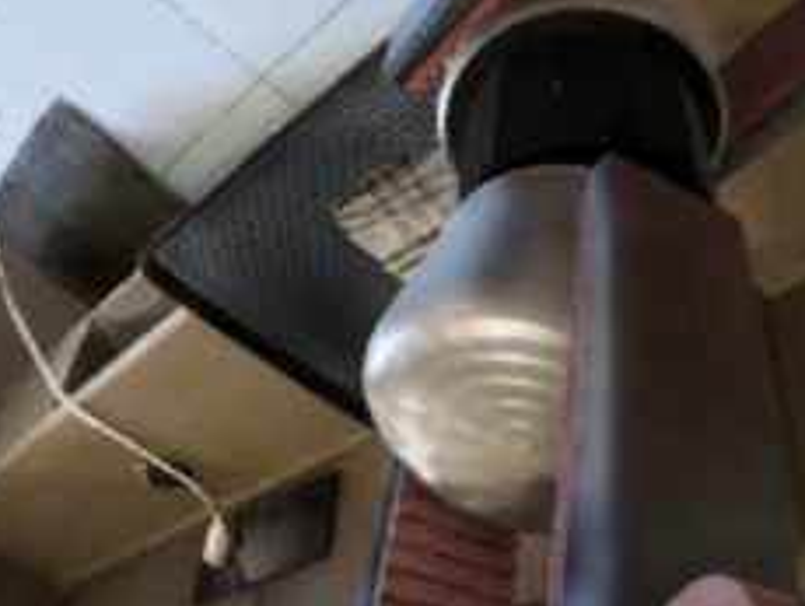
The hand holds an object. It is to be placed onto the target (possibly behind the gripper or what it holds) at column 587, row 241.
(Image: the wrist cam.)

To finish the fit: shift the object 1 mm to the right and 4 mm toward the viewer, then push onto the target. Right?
Not yet. Swing the object's tail end 15° to the right and 5° away from the viewer, pivoting on its leading end. Then make that move, and slide it straight on.
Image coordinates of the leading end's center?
[585, 290]
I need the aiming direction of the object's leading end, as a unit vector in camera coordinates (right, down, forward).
[0.31, -0.64, 0.70]
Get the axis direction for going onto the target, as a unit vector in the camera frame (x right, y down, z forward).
[0.06, -0.71, 0.70]
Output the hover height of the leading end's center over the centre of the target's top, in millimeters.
6
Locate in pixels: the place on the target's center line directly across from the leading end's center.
[588, 269]
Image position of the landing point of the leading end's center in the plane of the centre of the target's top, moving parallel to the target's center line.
[584, 262]
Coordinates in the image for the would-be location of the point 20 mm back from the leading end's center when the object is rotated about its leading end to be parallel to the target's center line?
[588, 400]
